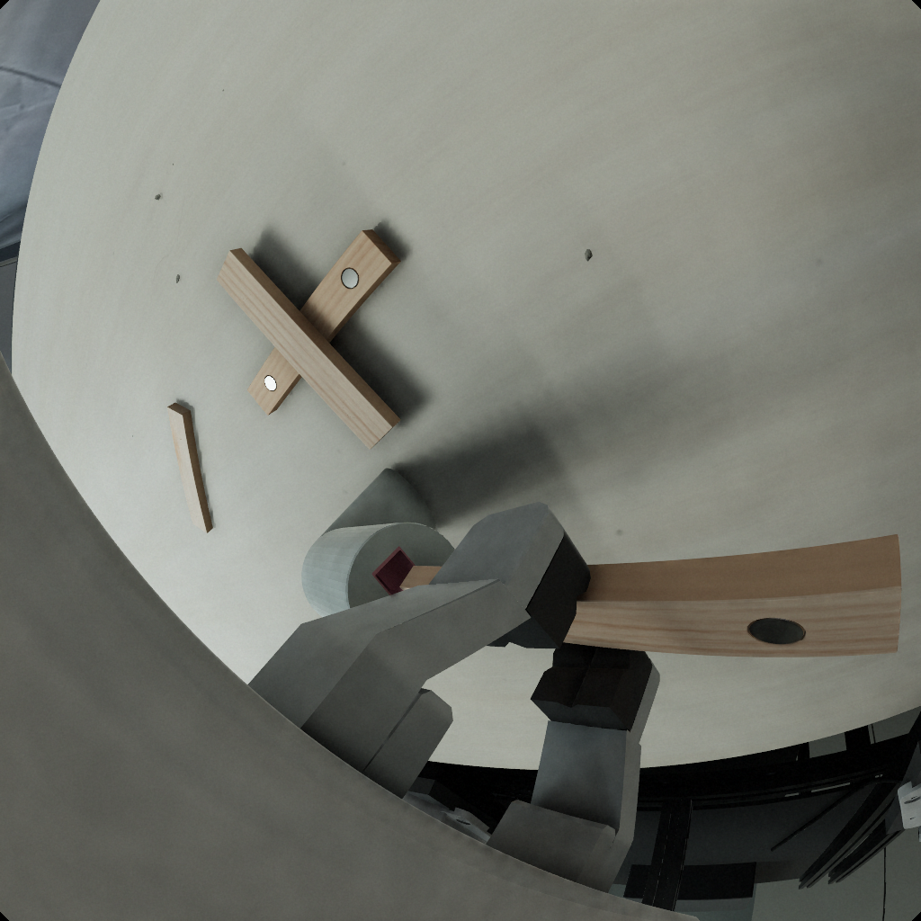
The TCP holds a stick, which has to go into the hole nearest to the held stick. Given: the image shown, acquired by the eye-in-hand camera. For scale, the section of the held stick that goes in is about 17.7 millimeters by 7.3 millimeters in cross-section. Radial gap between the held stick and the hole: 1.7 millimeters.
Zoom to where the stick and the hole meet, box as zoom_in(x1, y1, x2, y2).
zoom_in(330, 530, 480, 680)
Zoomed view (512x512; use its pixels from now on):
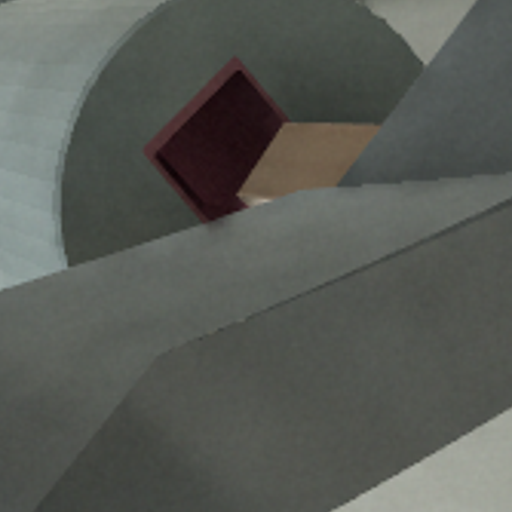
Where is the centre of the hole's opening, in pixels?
(274, 202)
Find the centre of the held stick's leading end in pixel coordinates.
(336, 221)
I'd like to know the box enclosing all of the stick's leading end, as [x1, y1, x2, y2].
[233, 121, 431, 317]
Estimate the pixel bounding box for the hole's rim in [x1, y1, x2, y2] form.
[151, 68, 387, 330]
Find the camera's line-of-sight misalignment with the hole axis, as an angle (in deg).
27.6°
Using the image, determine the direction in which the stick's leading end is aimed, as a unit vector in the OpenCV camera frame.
[-0.58, 0.19, 0.79]
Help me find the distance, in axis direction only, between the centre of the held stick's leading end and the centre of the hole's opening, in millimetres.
8 mm
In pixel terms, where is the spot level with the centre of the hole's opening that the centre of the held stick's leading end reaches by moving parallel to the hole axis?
(290, 213)
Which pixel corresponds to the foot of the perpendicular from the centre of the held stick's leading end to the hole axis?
(318, 210)
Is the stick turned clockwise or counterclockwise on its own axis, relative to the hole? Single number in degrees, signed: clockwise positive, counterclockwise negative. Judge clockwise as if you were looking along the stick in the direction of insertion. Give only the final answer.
-9.3
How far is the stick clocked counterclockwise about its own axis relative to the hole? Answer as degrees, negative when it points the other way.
+9.3
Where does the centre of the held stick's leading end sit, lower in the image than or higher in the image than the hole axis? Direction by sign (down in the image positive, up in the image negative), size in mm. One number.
+1
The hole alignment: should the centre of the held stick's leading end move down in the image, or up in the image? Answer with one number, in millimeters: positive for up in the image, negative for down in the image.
+1
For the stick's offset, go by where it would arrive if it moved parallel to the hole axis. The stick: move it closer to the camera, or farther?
Closer
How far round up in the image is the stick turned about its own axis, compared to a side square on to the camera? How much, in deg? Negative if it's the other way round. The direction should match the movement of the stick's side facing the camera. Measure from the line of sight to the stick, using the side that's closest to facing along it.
+28.8
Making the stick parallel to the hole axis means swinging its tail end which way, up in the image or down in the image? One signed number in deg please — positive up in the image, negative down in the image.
-2.1
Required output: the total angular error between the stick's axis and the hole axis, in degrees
2.5°
